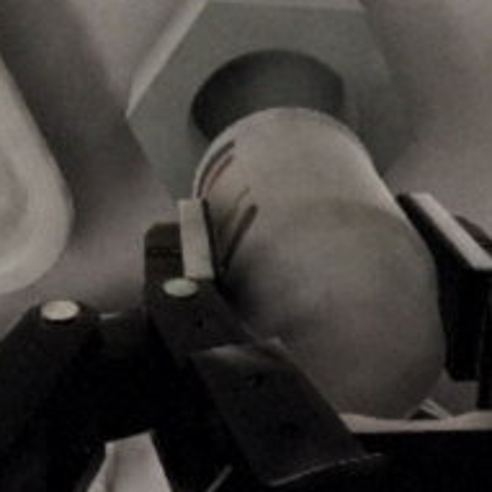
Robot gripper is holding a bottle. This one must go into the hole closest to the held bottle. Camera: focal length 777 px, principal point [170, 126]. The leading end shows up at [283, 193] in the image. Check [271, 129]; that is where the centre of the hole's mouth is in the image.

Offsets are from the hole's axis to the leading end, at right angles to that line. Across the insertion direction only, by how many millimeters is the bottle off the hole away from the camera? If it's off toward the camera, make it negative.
+4.3 mm
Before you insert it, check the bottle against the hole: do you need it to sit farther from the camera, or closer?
Closer
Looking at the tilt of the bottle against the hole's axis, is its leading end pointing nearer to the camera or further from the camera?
Further
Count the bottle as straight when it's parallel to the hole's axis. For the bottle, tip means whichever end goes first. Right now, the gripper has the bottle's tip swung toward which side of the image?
Left
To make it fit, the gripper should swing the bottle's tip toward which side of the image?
Right
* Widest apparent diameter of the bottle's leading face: 183 px
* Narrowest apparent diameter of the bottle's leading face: 166 px
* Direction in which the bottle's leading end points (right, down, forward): [-0.03, -0.30, 0.95]
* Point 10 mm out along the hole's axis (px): [274, 146]
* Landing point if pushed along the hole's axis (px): [274, 143]
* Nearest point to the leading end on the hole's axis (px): [280, 178]
